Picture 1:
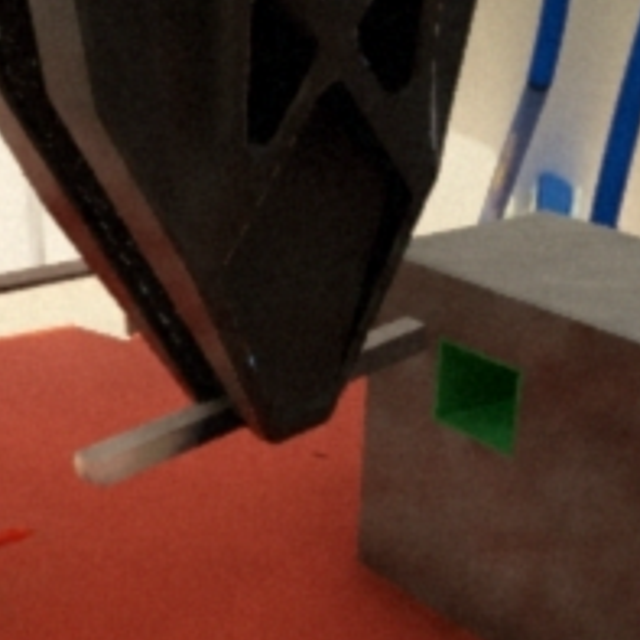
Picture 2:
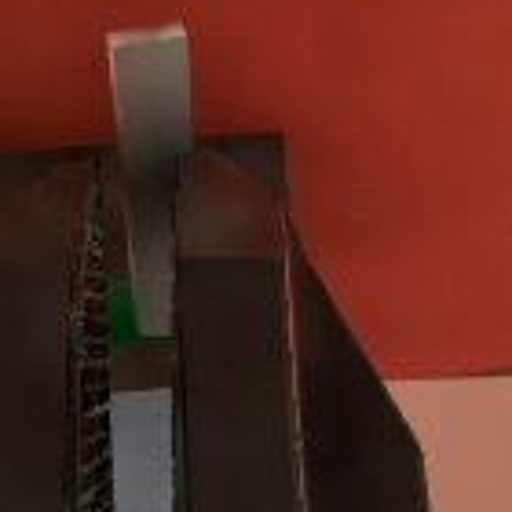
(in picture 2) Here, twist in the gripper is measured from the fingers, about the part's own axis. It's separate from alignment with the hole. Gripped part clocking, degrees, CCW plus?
+14°
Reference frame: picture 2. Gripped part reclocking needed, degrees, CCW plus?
-14°
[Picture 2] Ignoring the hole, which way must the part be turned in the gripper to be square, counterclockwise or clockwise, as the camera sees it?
It must be turned clockwise in the gripper.
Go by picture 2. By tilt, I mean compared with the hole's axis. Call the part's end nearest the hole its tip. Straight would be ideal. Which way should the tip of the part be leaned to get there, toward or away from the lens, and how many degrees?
Away from the lens, 9°
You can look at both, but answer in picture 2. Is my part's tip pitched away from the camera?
No.
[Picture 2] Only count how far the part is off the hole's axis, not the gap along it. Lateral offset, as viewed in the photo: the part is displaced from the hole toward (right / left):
Right
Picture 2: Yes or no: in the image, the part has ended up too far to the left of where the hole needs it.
No
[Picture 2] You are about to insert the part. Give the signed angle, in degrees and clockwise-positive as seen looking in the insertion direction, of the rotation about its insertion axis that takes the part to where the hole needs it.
+13°
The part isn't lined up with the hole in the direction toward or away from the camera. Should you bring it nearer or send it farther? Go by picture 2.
Farther
